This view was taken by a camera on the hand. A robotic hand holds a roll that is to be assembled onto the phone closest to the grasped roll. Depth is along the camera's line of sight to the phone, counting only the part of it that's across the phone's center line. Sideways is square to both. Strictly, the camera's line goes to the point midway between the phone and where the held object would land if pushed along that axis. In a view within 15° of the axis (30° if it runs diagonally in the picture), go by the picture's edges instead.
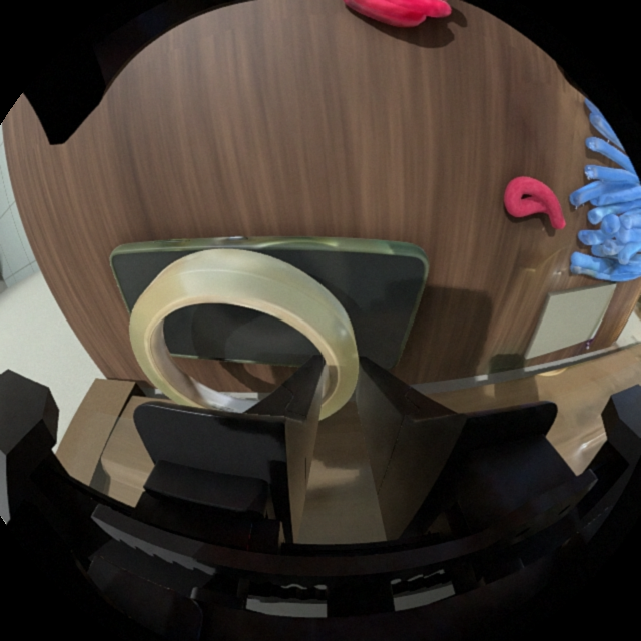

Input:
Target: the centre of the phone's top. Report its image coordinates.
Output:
(252, 315)
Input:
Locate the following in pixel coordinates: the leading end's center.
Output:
(240, 352)
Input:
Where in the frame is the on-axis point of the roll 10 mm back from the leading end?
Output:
(235, 369)
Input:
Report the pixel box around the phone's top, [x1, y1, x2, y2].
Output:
[105, 252, 434, 371]
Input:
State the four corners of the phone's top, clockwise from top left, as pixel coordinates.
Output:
(105, 252), (434, 254), (397, 371), (147, 356)
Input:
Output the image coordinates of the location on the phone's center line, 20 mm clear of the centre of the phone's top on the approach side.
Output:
(243, 343)
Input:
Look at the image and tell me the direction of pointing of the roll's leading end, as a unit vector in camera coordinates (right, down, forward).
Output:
[0.00, -0.63, 0.78]
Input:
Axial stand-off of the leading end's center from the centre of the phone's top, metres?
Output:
0.021 m
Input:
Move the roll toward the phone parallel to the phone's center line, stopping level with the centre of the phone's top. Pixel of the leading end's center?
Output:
(249, 324)
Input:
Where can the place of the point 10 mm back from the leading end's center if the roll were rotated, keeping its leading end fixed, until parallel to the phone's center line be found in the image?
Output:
(235, 368)
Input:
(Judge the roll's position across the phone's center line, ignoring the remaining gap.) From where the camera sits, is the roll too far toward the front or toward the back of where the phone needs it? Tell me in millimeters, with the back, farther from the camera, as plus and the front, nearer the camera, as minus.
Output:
+6 mm
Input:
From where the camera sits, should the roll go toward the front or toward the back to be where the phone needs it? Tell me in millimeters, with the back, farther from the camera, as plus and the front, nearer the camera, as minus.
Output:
-6 mm
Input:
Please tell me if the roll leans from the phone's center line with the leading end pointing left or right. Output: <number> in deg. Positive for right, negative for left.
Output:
-1
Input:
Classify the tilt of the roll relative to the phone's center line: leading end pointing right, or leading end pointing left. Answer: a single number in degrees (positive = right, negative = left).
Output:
-1
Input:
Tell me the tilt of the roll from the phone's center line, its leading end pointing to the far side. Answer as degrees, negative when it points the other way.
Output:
-1
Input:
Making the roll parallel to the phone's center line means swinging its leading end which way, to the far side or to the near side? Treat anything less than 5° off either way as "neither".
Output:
neither
